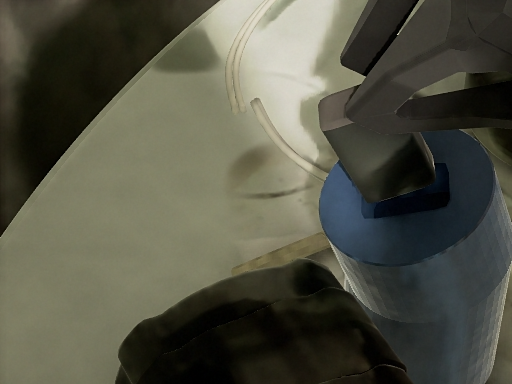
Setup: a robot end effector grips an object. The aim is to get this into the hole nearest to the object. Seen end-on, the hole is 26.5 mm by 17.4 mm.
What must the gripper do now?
Swing the object's rear end 6° right, pivoting on its leading end. Twist it 6° clockwise, as seen from its rear end. Then guide it straight in.

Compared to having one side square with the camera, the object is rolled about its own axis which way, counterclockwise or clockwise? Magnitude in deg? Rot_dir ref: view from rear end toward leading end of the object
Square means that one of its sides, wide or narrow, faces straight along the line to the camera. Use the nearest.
17° clockwise

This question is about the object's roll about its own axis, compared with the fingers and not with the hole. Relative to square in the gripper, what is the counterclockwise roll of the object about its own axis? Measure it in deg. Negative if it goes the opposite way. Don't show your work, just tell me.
11

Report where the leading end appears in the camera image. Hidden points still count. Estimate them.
(400, 180)

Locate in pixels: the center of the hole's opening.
(405, 190)

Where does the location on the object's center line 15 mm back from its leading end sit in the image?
(381, 149)

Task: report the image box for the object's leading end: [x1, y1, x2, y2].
[363, 152, 438, 208]

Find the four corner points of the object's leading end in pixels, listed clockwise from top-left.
(363, 174), (433, 152), (438, 185), (366, 208)

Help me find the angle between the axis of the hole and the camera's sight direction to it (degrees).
40

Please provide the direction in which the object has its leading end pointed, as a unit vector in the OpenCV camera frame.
[0.42, 0.59, 0.69]

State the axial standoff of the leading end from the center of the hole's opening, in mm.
4.9

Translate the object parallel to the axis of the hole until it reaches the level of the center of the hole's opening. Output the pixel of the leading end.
(404, 190)
